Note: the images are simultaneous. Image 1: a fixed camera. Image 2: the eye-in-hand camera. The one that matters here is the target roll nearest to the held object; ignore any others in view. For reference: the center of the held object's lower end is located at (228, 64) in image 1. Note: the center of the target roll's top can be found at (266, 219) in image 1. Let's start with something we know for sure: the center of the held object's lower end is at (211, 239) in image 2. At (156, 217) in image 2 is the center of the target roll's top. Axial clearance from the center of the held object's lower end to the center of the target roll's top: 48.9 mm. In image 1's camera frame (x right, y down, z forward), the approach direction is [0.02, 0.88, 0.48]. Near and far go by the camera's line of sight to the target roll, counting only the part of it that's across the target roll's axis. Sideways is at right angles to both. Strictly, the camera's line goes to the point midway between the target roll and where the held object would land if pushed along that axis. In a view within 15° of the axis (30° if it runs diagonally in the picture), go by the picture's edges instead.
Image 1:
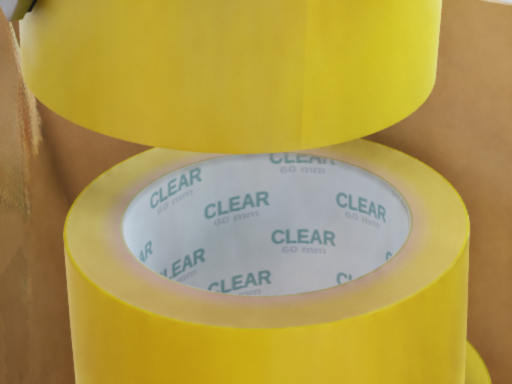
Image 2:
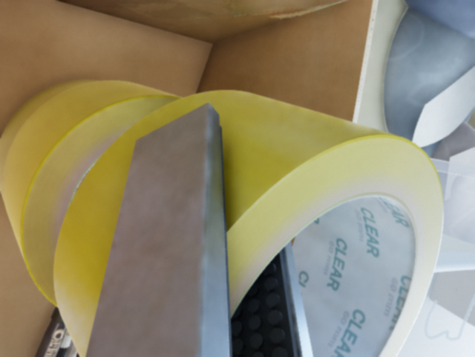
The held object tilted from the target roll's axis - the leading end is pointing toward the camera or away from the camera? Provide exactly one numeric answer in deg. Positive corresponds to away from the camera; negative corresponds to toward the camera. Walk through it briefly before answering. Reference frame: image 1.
If it were straight, the held object would be seen about 65° from end-on
It's seen about 67° from end-on
Its back end leans 67 - 65 = 2° away from the camera, so its leading end points toward the camera
=> -2

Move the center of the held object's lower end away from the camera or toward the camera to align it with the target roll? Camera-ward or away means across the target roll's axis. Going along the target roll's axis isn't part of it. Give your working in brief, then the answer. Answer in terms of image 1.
Image 1: leading end at (228, 64), target roll at (266, 219)
Image 2: leading end at (211, 239), target roll at (156, 217)
Let g be the gap along the axis, d the offset away from image 1's camera, and s the offset to the right in image 1
s ≈ -9.5 mm
In image 1 it looks 44.2 mm out along the axis: 0.87 g + 0.5 d = 44.2
In image 2 it looks -7.8 mm across the axis (down is positive): -0.87 d + 0.5 s = -7.8
Solving: g = 48.8 mm, d = 3.5 mm
=> toward

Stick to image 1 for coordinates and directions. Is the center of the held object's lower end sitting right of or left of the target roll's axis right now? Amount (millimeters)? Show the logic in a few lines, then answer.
Leading end at (228, 64), target roll at (266, 219)
Gap along the axis ≈ 48.9 mm
Pushed straight on, it lands at (233, 214)
Its miss has a component of 32.1 px left
Scale that way ≈ 3.39 px/mm
Offset = 32.1 / 3.39 = 9.5 mm
=> left, 9.5 mm

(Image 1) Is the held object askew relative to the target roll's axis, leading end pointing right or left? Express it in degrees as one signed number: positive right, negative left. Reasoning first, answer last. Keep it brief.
Leading end at (228, 64)
10 mm back along its center line: (229, 31)
If it were straight, that would be at (227, 31)
The difference has a component of 1.9 px right
At about 3.56 px/mm, that's 1.9 / 3.56 = 0.5 mm
Its back end leans asin(0.5 / 10) = 3° that way, so its leading end points left
=> -3

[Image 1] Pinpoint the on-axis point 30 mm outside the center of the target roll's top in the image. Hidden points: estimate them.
(263, 128)

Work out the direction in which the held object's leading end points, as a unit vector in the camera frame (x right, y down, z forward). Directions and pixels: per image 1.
[-0.03, 0.89, 0.46]

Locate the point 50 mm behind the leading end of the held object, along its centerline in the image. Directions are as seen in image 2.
(301, 313)

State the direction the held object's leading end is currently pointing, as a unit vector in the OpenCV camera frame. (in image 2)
[-0.60, -0.33, 0.73]

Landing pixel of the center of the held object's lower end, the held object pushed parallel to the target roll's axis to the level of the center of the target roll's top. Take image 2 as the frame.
(159, 198)
